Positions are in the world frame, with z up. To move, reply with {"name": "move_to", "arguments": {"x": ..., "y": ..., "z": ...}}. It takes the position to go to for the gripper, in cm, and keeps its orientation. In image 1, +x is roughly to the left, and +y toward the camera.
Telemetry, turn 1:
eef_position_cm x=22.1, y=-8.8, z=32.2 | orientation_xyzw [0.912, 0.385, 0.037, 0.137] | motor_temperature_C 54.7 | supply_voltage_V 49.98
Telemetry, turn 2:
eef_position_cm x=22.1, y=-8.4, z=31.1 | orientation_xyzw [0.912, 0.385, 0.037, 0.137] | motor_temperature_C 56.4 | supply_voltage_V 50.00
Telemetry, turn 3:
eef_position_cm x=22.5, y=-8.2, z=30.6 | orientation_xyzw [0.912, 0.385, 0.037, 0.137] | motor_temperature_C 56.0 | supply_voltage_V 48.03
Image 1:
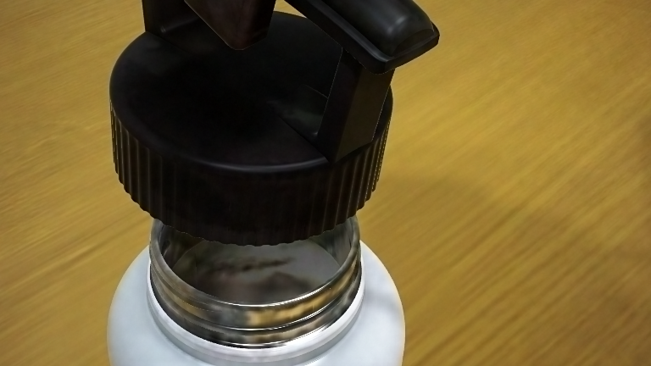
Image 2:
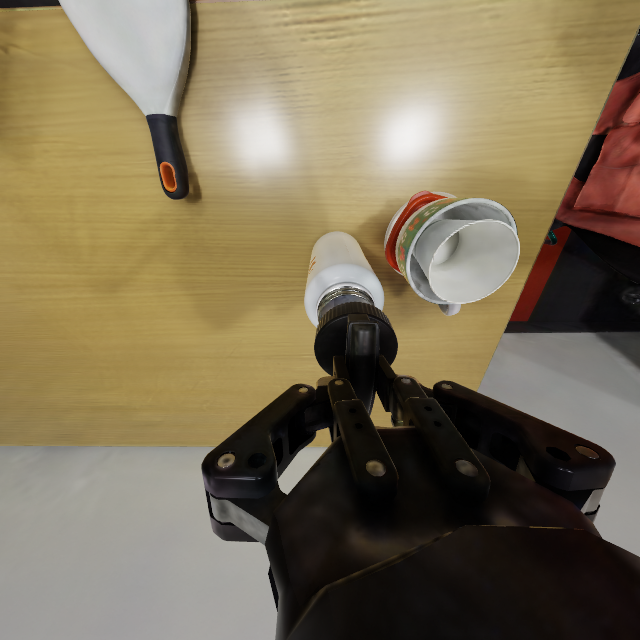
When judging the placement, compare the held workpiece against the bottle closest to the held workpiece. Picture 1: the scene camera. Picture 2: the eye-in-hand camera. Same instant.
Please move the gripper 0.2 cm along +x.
{"name": "move_to", "arguments": {"x": 22.7, "y": -8.2, "z": 30.6}}
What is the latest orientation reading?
[0.912, 0.385, 0.037, 0.137]
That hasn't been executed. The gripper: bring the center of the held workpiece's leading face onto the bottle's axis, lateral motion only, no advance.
{"name": "move_to", "arguments": {"x": 22.3, "y": -8.4, "z": 30.6}}
